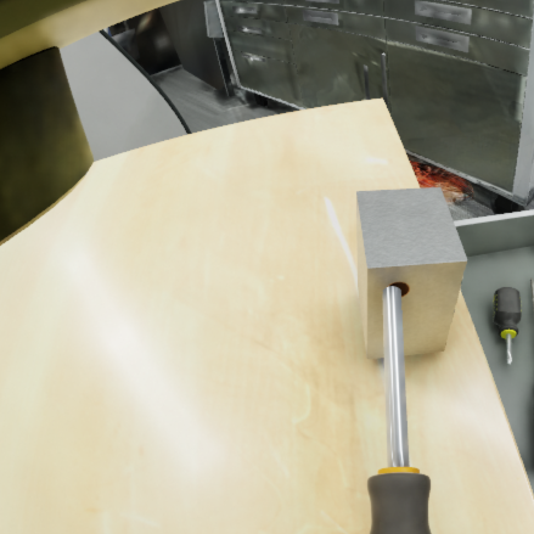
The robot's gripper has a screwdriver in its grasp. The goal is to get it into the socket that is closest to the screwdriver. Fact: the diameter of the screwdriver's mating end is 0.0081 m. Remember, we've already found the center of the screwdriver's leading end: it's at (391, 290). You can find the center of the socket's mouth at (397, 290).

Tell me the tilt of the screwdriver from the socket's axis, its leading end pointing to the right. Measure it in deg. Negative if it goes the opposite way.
7.7

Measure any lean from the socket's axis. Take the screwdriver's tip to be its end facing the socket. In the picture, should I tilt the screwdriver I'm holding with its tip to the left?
Yes

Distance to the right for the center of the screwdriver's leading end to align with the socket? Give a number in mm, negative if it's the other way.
2.4

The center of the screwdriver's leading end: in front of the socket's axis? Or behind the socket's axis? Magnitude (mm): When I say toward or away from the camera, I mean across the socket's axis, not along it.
3.6 mm in front

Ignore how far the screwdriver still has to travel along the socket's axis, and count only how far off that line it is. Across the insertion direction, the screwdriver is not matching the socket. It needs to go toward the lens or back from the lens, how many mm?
Back from the lens, 3.6 mm.

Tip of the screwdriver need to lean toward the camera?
No

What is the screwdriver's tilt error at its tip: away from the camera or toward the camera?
The tip is off by 7.5° toward the camera.

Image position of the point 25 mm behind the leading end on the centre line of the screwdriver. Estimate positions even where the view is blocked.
(393, 344)

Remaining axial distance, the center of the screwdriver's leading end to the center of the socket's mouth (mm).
2.4 mm

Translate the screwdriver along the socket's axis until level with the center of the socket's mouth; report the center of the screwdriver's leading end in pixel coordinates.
(390, 286)

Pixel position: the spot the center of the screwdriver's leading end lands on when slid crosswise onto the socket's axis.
(398, 294)

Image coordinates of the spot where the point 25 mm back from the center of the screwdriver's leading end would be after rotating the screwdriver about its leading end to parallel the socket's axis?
(401, 339)

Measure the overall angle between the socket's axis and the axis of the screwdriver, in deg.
10.7
